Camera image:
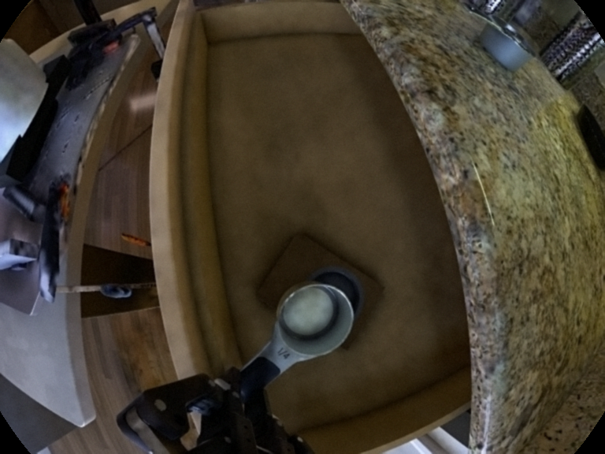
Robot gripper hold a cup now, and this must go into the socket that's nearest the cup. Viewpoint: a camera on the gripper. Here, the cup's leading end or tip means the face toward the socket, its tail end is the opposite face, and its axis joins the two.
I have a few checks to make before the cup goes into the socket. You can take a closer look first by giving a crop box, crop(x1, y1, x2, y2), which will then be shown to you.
crop(210, 220, 390, 400)
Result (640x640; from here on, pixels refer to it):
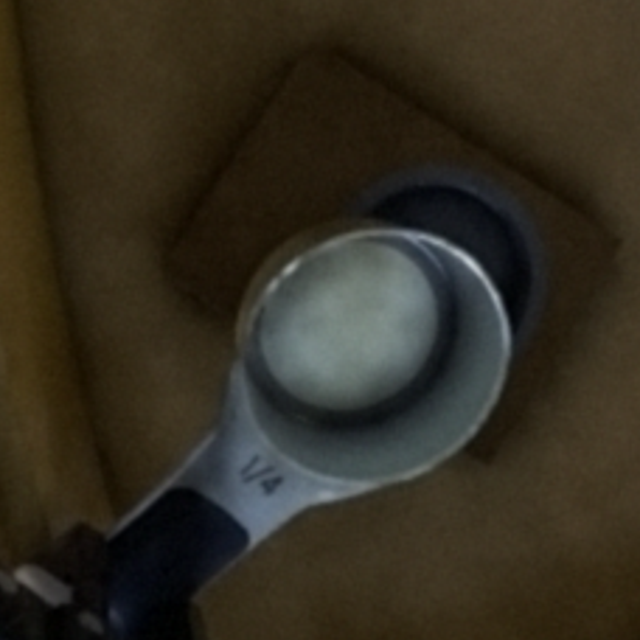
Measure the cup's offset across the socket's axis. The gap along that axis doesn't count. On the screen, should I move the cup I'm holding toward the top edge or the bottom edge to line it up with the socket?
top
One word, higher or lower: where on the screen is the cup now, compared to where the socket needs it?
lower
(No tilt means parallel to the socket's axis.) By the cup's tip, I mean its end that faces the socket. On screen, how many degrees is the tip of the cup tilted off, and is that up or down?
11°, up
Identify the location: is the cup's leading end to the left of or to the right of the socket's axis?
left
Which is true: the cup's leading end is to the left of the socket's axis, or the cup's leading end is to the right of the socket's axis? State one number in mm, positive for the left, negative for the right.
29.5
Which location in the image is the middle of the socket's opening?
(436, 281)
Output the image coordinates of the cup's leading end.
(350, 326)
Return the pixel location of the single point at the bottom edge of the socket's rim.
(436, 378)
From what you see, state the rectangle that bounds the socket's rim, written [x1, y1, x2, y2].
[337, 182, 531, 378]
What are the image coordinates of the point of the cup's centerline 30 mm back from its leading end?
(385, 372)
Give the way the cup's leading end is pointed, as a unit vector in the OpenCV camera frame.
[-0.21, 0.01, 0.98]
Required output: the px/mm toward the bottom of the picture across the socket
3.5
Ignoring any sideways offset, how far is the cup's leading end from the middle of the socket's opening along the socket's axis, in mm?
Can't tell exactly when looking along the axis: roughly 19 to 45 mm. A look from the side would settle it.
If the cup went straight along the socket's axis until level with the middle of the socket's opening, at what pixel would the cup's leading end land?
(333, 308)
